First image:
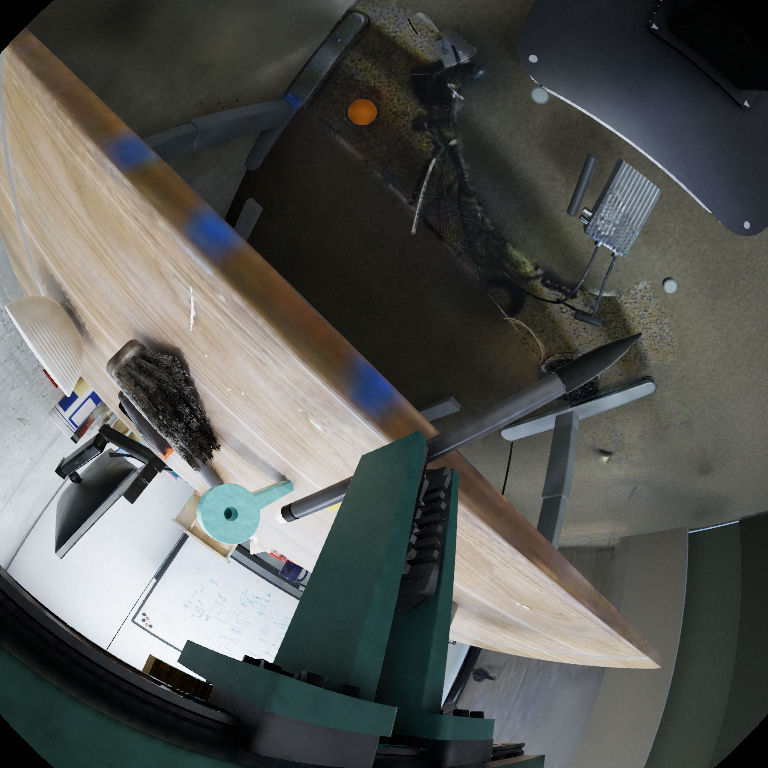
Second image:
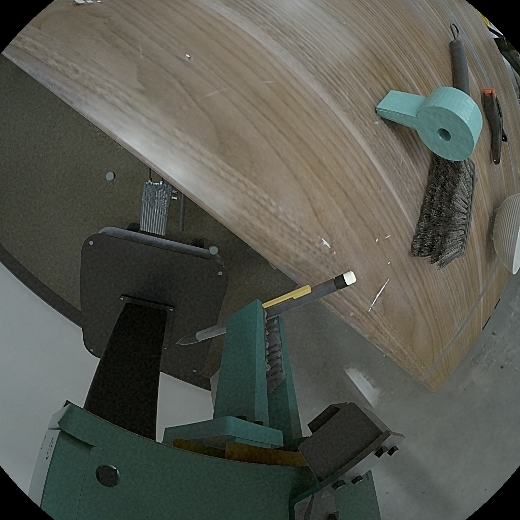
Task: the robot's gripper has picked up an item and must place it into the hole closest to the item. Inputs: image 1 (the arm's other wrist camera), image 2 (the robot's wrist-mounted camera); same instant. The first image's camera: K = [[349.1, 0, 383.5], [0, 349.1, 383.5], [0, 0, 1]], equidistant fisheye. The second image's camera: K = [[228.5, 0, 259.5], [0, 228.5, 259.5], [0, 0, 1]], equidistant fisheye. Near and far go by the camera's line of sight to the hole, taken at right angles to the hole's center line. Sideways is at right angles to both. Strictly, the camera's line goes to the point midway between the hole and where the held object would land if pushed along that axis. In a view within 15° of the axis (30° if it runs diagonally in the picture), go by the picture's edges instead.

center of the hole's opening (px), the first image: (231, 514)
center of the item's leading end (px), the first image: (279, 517)
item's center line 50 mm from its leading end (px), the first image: (373, 476)
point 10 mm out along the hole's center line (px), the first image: (233, 514)
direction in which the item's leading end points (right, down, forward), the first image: [-0.82, 0.47, 0.32]
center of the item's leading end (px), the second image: (354, 275)
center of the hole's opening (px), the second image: (444, 134)
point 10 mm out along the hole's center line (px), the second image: (439, 143)
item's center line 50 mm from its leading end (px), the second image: (275, 308)
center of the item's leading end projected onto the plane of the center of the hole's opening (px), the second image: (445, 138)
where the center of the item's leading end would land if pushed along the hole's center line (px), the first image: (228, 511)
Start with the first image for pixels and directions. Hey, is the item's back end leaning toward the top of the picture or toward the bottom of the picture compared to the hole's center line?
up
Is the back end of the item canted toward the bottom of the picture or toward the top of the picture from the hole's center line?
up
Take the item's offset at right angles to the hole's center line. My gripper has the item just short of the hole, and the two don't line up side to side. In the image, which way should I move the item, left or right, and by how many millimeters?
Right, 2.3 mm
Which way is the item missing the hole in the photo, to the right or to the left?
It's missing it to the left.
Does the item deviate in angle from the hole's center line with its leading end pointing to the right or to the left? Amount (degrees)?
left, 23°
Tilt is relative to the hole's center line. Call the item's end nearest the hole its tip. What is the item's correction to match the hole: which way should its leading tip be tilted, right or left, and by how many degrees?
Right, 23 degrees
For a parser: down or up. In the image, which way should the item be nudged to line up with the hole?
down
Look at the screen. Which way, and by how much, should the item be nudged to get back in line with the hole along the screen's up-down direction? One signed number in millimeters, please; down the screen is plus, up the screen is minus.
+1.6 mm
